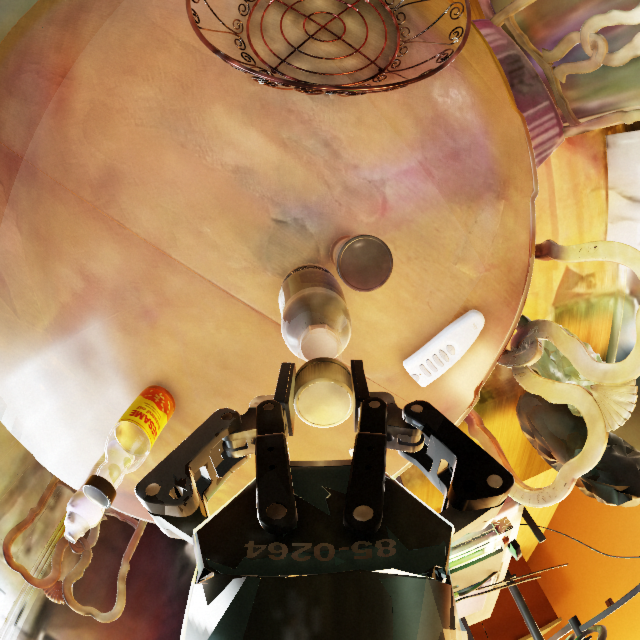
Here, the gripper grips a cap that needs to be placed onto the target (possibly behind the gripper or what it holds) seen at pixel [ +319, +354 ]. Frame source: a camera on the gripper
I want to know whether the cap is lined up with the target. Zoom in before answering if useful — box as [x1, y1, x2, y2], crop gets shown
[270, 320, 380, 430]
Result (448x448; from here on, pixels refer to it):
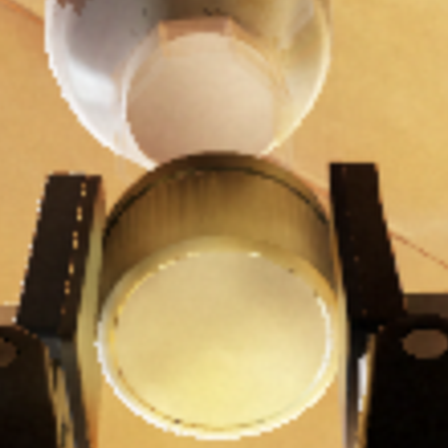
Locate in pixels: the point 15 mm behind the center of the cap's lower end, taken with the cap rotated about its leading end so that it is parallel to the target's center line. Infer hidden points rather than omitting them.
(225, 312)
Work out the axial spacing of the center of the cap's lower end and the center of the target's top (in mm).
15.4
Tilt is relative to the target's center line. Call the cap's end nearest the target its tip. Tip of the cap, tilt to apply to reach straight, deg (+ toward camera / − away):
-4°
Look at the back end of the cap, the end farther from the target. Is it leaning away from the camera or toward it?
Away
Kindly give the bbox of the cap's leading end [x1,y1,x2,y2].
[99, 151, 334, 354]
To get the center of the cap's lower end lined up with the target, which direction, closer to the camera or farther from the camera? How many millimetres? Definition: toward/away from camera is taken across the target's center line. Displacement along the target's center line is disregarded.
11.5 mm closer
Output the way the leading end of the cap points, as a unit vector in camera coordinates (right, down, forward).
[-0.01, -0.36, 0.93]
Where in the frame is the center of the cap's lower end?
(217, 257)
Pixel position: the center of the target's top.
(203, 139)
